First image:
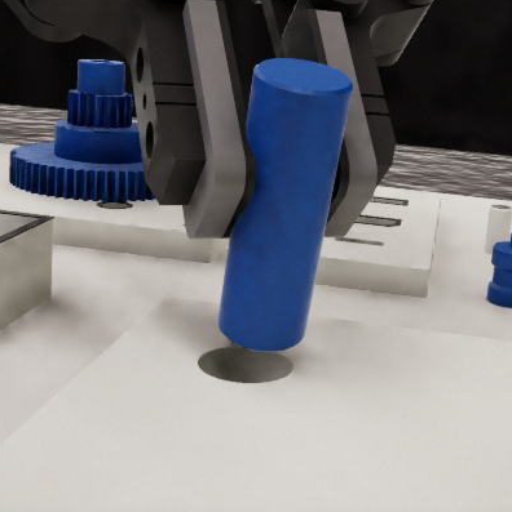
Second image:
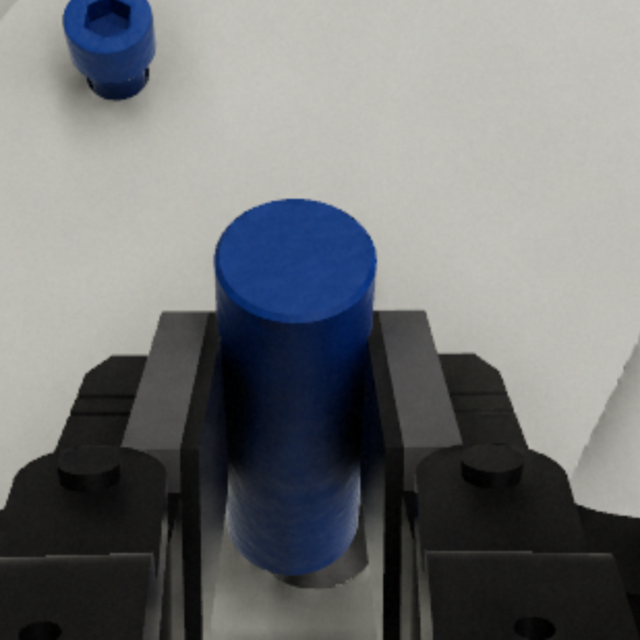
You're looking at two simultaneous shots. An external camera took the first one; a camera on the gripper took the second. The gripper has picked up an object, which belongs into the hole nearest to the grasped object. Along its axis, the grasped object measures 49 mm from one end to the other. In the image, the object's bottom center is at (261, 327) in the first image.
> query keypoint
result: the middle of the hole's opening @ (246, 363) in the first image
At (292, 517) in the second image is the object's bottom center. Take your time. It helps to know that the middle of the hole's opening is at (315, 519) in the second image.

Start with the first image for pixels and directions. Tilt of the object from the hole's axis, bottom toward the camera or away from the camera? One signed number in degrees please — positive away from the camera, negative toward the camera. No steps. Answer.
14.0

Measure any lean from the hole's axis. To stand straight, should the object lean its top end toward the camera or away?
away

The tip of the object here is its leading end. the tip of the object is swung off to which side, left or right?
left

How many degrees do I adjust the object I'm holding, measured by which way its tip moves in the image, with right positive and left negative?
4.3°

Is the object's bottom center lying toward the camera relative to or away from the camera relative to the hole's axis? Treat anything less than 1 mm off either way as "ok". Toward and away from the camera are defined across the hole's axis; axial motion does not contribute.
Away

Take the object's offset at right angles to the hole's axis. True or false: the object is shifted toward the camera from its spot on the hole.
False
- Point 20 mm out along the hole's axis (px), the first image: (253, 255)
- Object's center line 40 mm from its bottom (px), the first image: (295, 123)
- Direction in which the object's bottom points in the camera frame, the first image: [-0.18, 0.89, 0.42]
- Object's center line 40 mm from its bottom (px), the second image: (294, 309)
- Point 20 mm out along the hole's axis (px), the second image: (317, 469)
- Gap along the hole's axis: 6.0 mm
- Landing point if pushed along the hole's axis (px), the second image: (292, 531)
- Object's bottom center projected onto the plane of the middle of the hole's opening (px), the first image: (259, 358)
